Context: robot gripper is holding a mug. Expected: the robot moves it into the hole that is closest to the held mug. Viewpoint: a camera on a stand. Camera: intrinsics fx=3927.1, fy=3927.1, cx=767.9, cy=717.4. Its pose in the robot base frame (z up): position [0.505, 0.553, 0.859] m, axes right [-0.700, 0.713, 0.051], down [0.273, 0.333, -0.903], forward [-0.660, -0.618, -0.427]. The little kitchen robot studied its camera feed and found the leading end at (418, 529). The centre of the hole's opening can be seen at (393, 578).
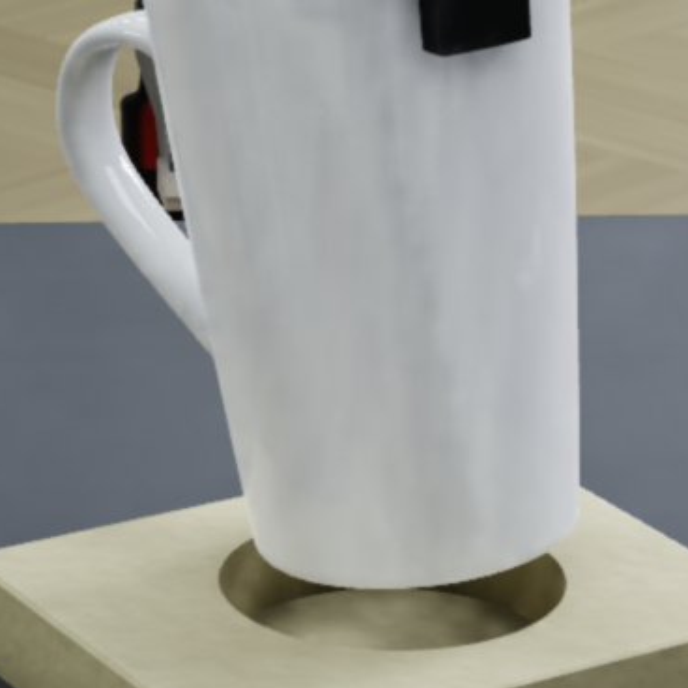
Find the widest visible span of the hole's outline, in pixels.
347 px

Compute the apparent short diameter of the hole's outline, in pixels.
139 px

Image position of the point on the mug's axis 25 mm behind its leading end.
(406, 417)

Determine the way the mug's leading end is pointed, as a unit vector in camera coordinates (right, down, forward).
[0.07, 0.91, 0.40]

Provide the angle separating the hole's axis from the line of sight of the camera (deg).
67°

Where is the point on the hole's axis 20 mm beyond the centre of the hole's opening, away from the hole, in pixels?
(394, 489)

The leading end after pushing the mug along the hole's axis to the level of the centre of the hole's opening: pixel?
(418, 571)

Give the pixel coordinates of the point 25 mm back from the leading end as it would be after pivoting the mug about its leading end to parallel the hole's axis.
(420, 418)

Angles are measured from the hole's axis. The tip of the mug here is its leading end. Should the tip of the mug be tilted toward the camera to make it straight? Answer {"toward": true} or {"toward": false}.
{"toward": false}

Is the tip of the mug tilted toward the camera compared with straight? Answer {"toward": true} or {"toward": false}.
{"toward": true}

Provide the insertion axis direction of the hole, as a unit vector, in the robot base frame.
[0.00, 0.00, -1.00]

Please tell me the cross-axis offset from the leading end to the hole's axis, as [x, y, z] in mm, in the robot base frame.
[6.2, -0.7, 0.0]

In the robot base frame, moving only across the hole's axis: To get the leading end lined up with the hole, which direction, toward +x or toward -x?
+x

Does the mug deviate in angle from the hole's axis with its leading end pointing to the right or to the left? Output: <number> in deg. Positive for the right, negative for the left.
7

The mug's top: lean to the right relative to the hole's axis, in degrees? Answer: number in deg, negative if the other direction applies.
-7

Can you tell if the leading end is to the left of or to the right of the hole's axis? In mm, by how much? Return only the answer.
Right, 5.1 mm

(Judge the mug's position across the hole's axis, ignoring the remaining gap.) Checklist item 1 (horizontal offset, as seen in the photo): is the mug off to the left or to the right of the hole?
Right

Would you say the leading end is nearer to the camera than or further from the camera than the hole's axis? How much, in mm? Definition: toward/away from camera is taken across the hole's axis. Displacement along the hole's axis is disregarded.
Further, 3.5 mm

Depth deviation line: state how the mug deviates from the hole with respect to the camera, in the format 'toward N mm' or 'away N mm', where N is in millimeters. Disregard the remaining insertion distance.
away 3.5 mm
